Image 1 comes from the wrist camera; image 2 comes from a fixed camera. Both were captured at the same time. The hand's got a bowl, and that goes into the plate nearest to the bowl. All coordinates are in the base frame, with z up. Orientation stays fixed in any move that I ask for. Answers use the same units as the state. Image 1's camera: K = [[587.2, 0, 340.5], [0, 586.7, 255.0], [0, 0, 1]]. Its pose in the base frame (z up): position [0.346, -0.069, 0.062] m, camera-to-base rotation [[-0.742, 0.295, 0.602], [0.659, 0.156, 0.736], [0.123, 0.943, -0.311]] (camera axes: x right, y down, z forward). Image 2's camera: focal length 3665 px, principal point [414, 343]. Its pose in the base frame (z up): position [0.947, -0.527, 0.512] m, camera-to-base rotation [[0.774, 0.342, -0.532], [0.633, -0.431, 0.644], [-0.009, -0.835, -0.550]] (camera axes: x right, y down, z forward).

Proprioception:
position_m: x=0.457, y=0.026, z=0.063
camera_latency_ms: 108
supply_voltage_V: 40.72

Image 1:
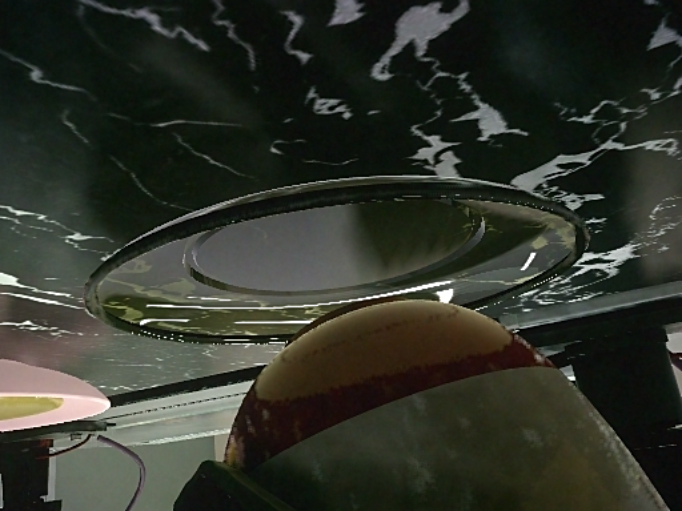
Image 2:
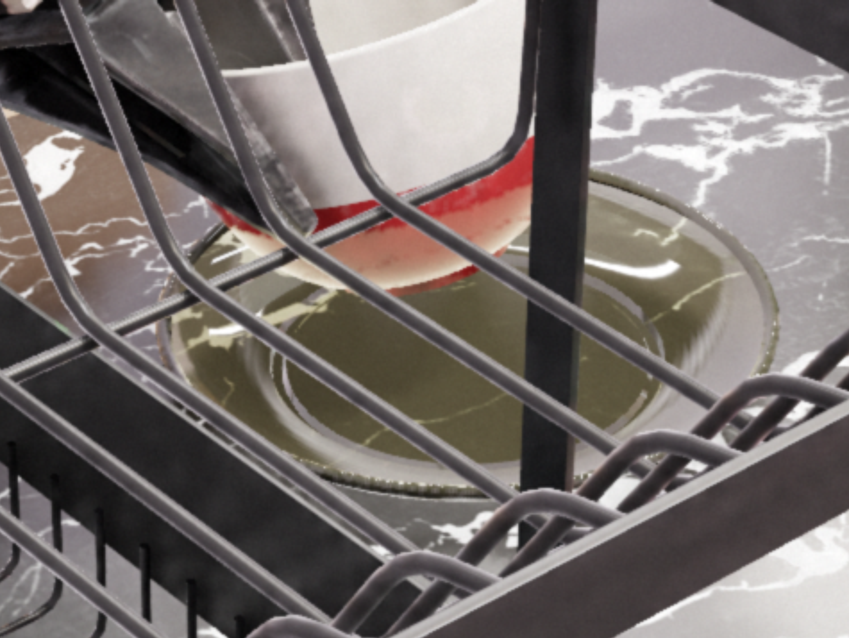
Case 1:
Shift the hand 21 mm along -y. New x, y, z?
x=0.457, y=0.005, z=0.063
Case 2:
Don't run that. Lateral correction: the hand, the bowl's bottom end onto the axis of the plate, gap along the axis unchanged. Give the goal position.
x=0.465, y=0.033, z=0.063
